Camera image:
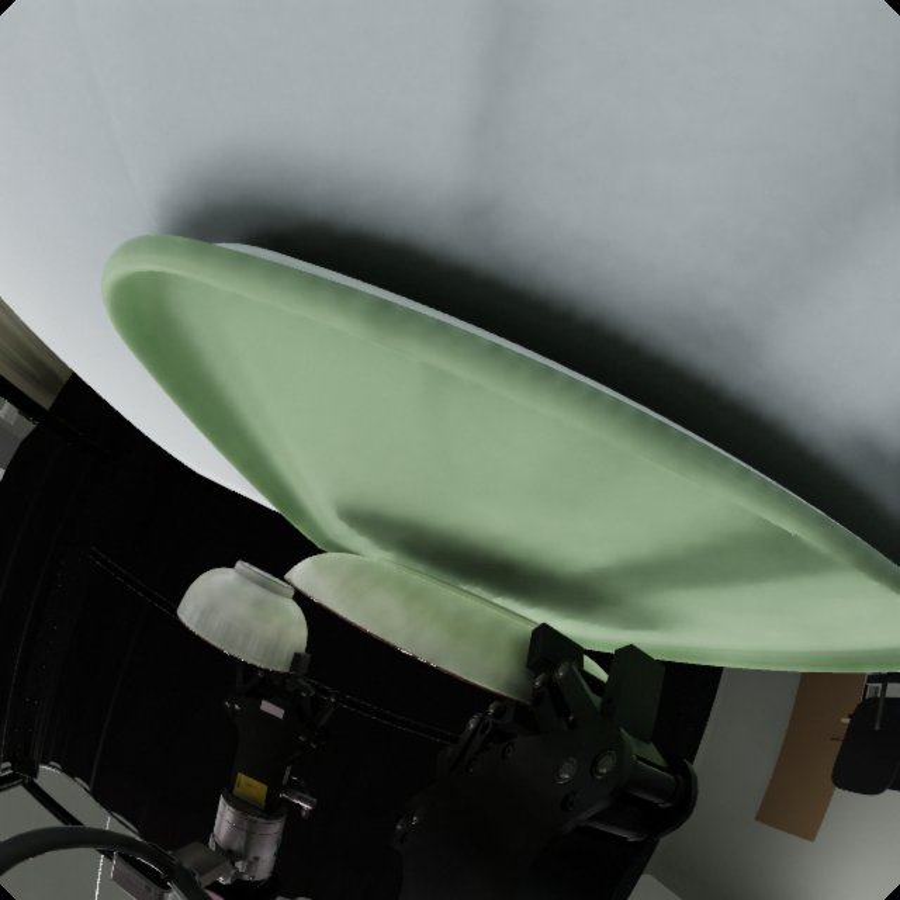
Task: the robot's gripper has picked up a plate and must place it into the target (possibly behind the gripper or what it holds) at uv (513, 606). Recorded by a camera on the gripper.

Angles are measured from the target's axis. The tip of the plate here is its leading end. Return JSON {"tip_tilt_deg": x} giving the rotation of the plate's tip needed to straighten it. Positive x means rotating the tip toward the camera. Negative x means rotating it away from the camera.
{"tip_tilt_deg": 2}
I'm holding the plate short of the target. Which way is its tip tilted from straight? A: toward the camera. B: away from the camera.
B
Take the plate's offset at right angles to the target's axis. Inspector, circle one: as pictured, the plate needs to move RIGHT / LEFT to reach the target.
Right
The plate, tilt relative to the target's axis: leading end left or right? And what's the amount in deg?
Right, 4°
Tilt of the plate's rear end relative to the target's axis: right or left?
Left
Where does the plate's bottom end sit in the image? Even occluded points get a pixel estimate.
(473, 606)
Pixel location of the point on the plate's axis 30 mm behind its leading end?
(448, 659)
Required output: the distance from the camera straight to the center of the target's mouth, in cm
22.7 cm
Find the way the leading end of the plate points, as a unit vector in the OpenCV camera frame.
[0.43, -0.82, 0.38]
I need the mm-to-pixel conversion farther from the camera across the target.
0.2
